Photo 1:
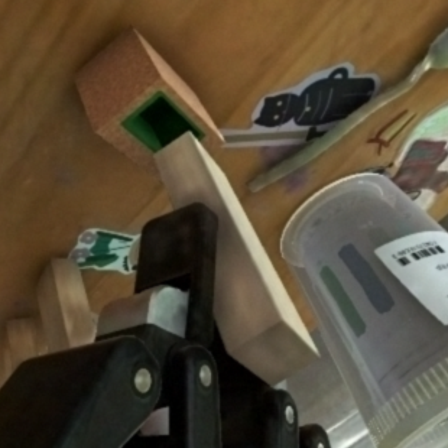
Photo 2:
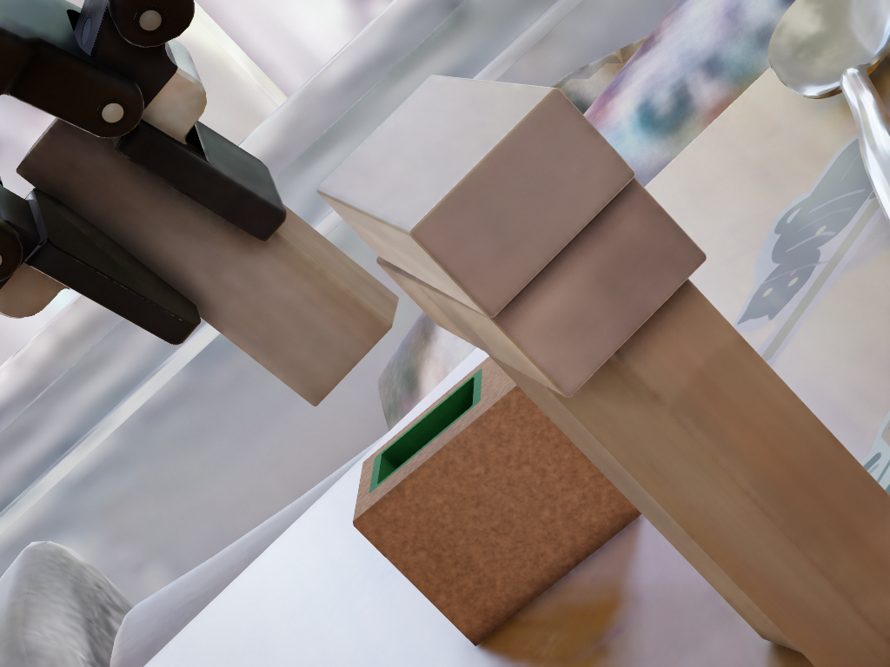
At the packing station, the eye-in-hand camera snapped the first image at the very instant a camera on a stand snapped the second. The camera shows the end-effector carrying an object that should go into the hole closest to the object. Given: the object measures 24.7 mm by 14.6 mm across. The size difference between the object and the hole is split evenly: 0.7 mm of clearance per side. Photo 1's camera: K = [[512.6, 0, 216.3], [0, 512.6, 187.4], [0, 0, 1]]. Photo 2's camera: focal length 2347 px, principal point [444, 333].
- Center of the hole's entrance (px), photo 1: [165, 130]
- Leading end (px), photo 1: [189, 164]
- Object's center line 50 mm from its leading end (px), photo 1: [239, 274]
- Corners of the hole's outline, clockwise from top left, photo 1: [126, 124], [160, 95], [201, 134], [168, 160]
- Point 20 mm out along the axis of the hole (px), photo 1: [183, 165]
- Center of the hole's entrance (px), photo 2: [426, 430]
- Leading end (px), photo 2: [358, 352]
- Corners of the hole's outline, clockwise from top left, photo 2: [381, 453], [474, 375], [472, 405], [376, 485]
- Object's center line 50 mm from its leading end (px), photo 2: [163, 197]
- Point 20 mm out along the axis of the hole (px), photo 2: [358, 361]
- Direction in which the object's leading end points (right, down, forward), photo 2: [0.76, 0.62, 0.22]
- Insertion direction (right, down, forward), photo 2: [0.68, 0.70, 0.23]
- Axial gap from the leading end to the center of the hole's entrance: 21.0 mm
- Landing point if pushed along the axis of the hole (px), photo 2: [428, 424]
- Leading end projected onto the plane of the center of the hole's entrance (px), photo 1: [169, 127]
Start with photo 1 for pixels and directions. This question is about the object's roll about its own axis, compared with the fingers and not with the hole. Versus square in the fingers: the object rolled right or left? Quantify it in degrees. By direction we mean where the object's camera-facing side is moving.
Right, 6 degrees
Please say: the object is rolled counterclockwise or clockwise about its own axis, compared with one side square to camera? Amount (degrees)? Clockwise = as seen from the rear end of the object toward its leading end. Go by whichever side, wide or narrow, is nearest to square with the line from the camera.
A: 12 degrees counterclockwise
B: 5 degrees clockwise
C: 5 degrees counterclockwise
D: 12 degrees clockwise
A
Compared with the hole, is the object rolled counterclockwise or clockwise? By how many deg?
Clockwise, 5 degrees
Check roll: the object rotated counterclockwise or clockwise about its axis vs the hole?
Clockwise
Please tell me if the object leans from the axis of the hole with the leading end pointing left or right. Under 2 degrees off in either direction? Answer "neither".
Right
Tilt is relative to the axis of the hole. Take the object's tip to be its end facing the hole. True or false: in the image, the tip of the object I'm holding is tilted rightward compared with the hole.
True
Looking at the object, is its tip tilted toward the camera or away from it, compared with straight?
away
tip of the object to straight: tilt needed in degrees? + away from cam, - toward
-6°
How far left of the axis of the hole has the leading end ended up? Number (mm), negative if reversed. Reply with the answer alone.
-1.9
